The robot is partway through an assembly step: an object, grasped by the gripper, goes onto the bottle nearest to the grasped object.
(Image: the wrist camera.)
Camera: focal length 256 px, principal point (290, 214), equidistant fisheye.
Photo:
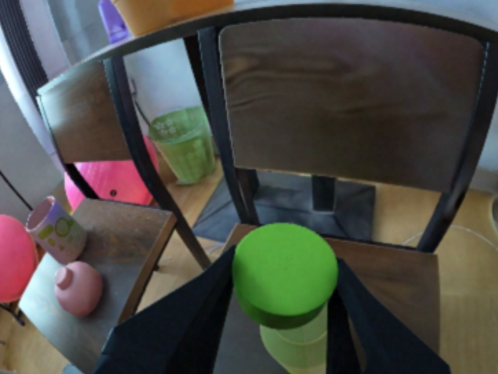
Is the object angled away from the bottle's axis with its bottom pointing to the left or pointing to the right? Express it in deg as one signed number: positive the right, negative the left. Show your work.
Bottom at (281, 285)
20 mm back along its center line: (285, 266)
If it were straight, that would be at (276, 267)
The difference has a component of 9.4 px to the right
At about 2.25 px/mm, that's 9.4 / 2.25 = 4.2 mm
Its tail end leans asin(4.2 / 20) = 12° that way, so its bottom points to the left
So: -12

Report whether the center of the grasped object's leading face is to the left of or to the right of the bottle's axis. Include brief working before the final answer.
Bottom at (281, 285), bottle at (301, 311)
Gap along the axis ≈ 40.2 mm
Pushed straight on, it lands at (289, 309)
Its miss has a component of 11.2 px to the left
Scale that way ≈ 1.55 px/mm
Offset = 11.2 / 1.55 = 7.2 mm
So: Left

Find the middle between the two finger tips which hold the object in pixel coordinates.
(285, 260)

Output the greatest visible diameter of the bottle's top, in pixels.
64

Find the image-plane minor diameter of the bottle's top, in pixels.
59

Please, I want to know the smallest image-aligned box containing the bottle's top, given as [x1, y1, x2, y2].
[269, 282, 333, 341]

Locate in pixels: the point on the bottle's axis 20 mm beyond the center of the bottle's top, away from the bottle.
(299, 300)

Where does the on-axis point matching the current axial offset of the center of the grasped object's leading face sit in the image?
(296, 286)
